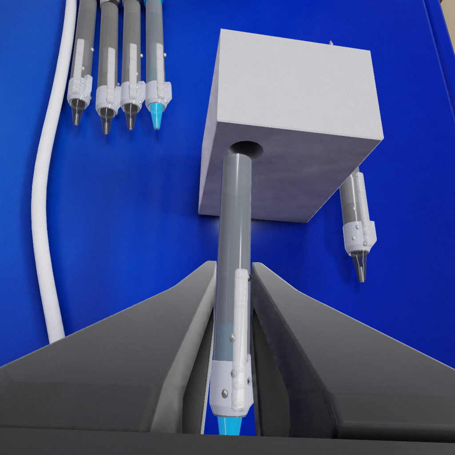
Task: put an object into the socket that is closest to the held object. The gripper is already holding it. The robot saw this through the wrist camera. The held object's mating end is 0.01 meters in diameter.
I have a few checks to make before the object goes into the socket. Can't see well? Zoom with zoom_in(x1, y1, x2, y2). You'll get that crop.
zoom_in(160, 110, 300, 250)
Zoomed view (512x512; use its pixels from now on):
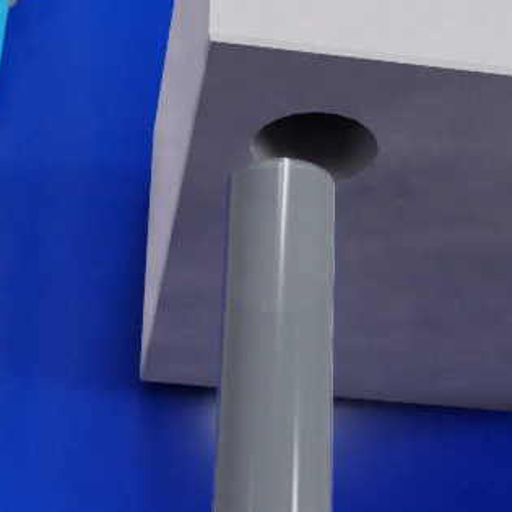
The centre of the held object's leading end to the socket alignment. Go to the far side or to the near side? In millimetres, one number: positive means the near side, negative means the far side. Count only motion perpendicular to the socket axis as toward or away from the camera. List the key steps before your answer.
Leading end at x=280, y=184, socket at x=314, y=149
Gap along the axis ≈ 3.4 mm
Pushed straight in, it lands at x=281, y=152
Its miss has a component of 3.2 px to the far side
Scale that way ≈ 6.06 px/mm
Offset = 3.2 / 6.06 = 0.5 mm
Answer: 0.5
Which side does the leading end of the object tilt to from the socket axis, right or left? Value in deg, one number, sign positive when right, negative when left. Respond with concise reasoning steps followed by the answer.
Leading end at x=280, y=184
30 mm back along its center line: x=272, y=499
If it were straight, that would be at x=275, y=493
The difference has a component of 3.3 px left
At about 11.85 px/mm, that's 3.3 / 11.85 = 0.3 mm
Its rear end leans asin(0.3 / 30) = 1° that way, so its leading end points right
Answer: 1
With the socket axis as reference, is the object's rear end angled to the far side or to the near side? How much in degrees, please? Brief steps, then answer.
Leading end at x=280, y=184
30 mm back along its center line: x=272, y=499
If it were straight, that would be at x=275, y=493
The difference has a component of 7.6 px to the far side
At about 3.91 px/mm, that's 7.6 / 3.91 = 1.9 mm
Its rear end leans asin(1.9 / 30) = 4° that way, so its leading end points to the near side
Answer: 4° to the far side
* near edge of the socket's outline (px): x=315, y=111
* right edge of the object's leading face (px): x=334, y=185
